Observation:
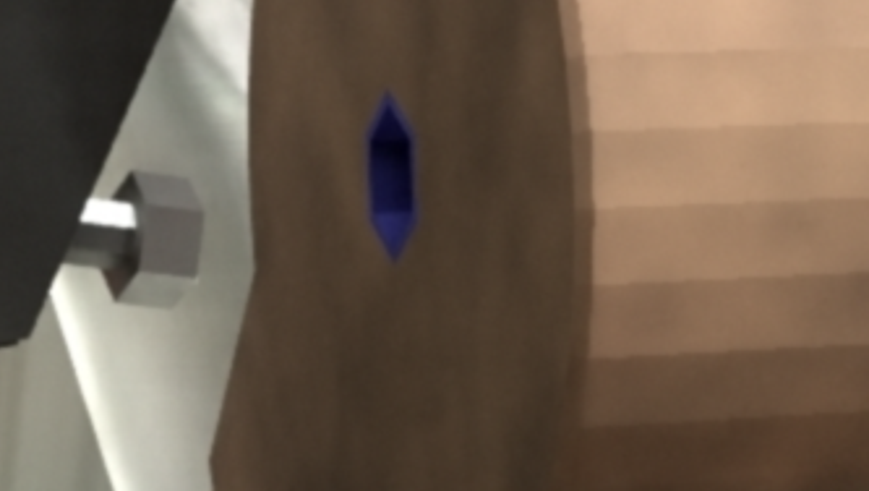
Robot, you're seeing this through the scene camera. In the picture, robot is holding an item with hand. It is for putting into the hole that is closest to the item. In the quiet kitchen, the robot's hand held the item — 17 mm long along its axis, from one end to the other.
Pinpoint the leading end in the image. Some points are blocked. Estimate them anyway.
[180, 244]
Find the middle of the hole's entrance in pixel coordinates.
[391, 177]
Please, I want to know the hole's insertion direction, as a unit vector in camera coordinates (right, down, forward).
[0.95, -0.05, 0.31]
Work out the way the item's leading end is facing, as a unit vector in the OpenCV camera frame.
[0.91, 0.11, 0.40]
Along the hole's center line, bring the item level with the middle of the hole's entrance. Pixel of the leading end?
[463, 232]
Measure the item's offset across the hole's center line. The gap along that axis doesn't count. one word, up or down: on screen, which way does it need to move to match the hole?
up
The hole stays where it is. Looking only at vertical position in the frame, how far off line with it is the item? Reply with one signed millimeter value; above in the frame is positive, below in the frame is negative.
-2.4 mm
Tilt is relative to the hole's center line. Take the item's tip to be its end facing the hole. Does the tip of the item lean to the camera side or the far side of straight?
It leans to the far side, by 6°.
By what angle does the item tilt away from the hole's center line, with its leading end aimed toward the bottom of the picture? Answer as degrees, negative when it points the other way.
9
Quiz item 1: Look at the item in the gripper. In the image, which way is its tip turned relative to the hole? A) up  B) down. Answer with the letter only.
B
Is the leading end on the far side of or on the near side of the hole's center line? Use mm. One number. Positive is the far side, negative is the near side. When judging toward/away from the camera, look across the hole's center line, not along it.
-8.9
